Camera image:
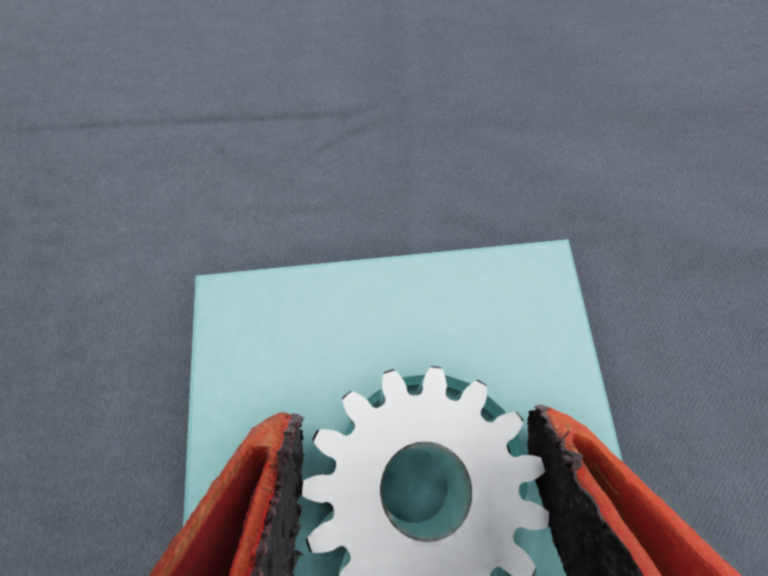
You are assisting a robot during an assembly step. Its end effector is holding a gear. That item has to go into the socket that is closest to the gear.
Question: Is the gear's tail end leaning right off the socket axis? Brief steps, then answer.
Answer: Leading end at (413, 484)
20 mm back along its center line: (422, 488)
If it were straight, that would be at (415, 490)
The difference has a component of 7.5 px right
At about 5.59 px/mm, that's 7.5 / 5.59 = 1.3 mm
Its tail end leans asin(1.3 / 20) = 4° that way, so its leading end points left
=> yes

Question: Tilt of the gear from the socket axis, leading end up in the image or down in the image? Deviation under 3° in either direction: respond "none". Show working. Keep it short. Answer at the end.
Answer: Leading end at (413, 484)
20 mm back along its center line: (422, 488)
If it were straight, that would be at (415, 490)
The difference has a component of 1.7 px up in the image
At about 6.05 px/mm, that's 1.7 / 6.05 = 0.3 mm
Its tail end leans asin(0.3 / 20) = 1° that way, so its leading end points down in the image
=> none

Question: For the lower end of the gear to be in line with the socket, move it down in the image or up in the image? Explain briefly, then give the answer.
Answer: Leading end at (413, 484), socket at (432, 467)
Gap along the axis ≈ 4.1 mm
Pushed straight in, it lands at (413, 484)
Its miss has a component of 16.1 px down in the image
Scale that way ≈ 4.72 px/mm
Offset = 16.1 / 4.72 = 3.4 mm
=> up

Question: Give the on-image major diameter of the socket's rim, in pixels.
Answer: 202 px

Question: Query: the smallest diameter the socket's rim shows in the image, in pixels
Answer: 187 px

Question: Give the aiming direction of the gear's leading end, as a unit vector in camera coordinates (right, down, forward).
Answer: [-0.03, 0.35, 0.94]

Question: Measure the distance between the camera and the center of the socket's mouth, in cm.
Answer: 11.7 cm

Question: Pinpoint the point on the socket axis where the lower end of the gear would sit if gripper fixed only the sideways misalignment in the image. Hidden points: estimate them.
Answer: (433, 468)
